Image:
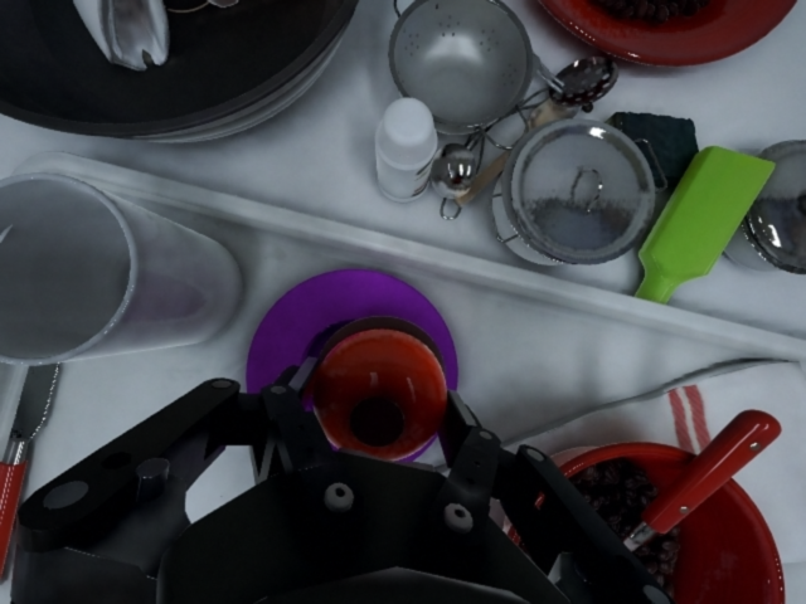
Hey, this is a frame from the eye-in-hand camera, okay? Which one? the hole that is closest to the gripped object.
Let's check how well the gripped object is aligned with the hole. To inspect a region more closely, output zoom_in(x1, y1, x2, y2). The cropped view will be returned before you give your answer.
zoom_in(300, 240, 550, 490)
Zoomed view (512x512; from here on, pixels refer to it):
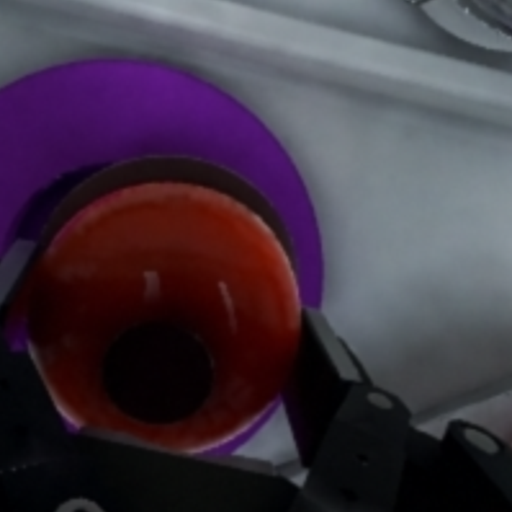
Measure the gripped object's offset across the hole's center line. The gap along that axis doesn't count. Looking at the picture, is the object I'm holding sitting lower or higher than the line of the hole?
higher
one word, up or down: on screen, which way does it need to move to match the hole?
down
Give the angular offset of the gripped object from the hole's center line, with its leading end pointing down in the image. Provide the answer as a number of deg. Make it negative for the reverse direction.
-16
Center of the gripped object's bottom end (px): [167, 281]
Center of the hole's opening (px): [110, 273]
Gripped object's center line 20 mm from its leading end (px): [164, 320]
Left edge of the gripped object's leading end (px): [34, 281]
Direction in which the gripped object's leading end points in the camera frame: [-0.03, -0.23, 0.97]
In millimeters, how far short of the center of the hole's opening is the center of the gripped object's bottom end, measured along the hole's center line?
Can't tell exactly when looking along the axis: probably 19 to 42 mm. A side view would settle it.
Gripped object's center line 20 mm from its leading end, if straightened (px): [165, 298]
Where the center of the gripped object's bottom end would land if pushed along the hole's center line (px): [169, 258]
